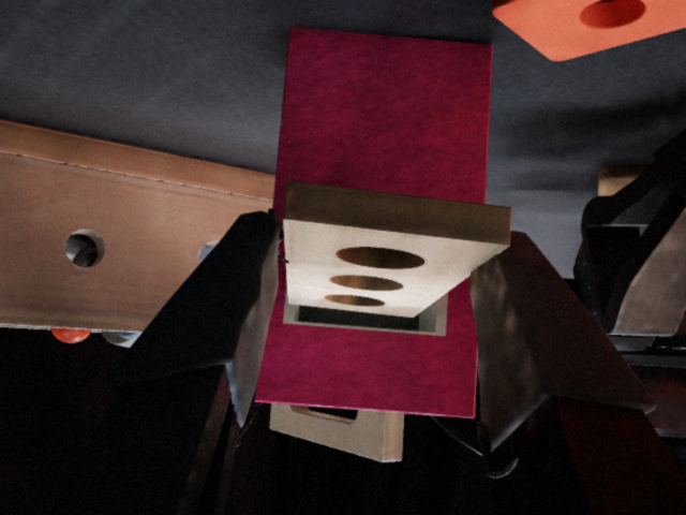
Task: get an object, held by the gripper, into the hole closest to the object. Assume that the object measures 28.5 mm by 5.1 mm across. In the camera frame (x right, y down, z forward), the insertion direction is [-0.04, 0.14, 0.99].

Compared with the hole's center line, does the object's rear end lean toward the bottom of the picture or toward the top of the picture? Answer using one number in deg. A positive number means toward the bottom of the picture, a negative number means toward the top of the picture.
-5

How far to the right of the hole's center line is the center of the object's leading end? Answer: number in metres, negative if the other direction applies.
-0.0034

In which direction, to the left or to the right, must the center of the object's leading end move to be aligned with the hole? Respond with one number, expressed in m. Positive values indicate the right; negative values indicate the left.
0.0034

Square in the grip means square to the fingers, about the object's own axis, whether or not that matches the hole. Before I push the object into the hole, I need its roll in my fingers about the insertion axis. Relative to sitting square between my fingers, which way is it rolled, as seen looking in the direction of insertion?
Clockwise

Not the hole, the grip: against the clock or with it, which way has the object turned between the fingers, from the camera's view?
with

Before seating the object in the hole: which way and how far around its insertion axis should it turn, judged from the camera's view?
counterclockwise 2°

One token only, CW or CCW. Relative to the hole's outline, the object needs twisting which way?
CCW

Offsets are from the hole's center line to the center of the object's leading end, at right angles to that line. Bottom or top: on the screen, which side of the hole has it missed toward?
top

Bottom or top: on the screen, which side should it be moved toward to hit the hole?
bottom

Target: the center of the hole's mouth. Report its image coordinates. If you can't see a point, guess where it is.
[366, 307]

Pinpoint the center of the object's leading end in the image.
[351, 299]

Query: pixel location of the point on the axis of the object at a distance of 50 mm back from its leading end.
[379, 248]

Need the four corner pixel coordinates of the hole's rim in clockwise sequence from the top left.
[297, 281], [437, 293], [435, 332], [293, 321]

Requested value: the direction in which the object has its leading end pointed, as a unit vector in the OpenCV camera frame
[-0.07, 0.22, 0.97]

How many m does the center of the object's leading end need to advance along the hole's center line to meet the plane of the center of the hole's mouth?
Hard to tell from nearly end-on: about 0.0000 to 0.0100 m. A look from the side would settle it.

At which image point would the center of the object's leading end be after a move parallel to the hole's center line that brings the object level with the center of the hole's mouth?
[351, 300]

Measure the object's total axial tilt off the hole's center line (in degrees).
5 degrees
